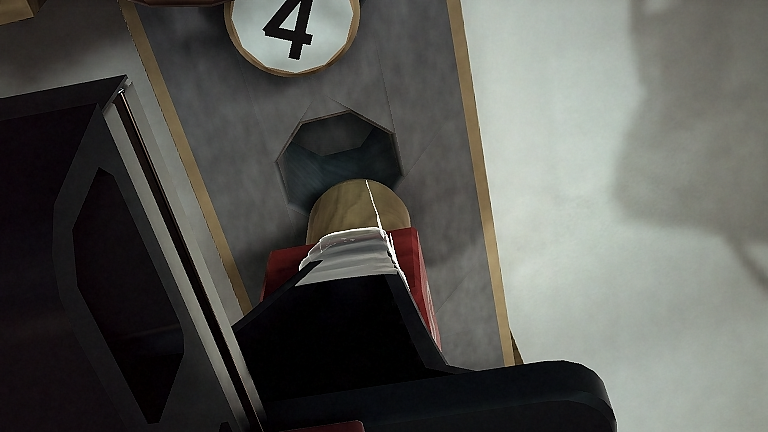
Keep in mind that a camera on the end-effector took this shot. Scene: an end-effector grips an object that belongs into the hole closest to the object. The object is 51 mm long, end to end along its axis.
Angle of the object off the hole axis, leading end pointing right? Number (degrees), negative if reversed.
7

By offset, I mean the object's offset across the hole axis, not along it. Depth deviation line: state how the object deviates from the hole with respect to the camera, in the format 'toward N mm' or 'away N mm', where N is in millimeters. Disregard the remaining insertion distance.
away 12.1 mm

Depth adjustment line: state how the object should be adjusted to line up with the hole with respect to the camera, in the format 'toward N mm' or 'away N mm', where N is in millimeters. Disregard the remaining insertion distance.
toward 12.1 mm

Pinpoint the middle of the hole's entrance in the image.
[339, 170]

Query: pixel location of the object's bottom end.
[359, 216]

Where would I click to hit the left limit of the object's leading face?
[314, 221]

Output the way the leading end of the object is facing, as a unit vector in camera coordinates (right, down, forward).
[-0.01, -0.54, 0.84]

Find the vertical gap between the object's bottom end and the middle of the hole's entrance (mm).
2.3

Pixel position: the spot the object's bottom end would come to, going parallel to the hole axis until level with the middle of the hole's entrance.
[358, 211]

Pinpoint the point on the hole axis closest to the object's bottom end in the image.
[340, 175]
